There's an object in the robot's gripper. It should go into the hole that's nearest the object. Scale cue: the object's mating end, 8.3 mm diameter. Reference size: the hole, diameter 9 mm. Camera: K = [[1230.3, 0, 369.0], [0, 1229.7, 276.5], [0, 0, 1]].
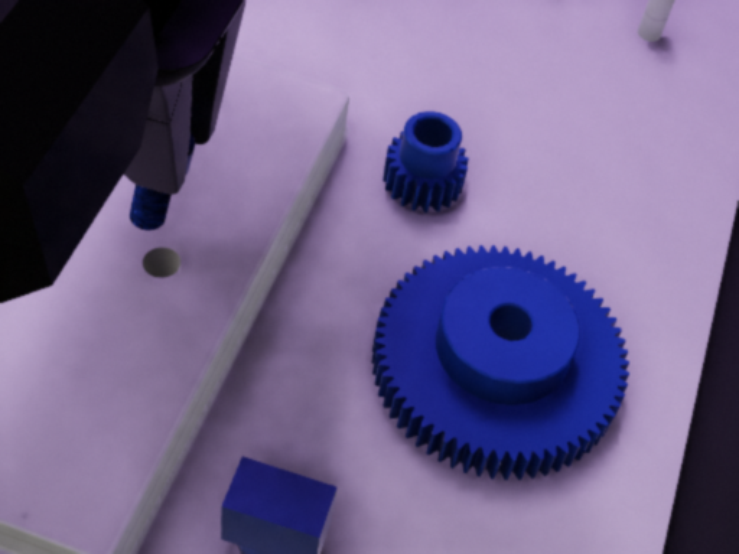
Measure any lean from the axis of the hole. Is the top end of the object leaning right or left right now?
Right

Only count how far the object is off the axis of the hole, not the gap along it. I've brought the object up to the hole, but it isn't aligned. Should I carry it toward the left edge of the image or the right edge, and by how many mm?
The right edge, 2.8 mm

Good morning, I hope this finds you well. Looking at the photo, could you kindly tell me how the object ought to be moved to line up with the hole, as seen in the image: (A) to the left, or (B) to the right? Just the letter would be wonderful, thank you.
B

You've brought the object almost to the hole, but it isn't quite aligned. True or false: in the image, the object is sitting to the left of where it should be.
True
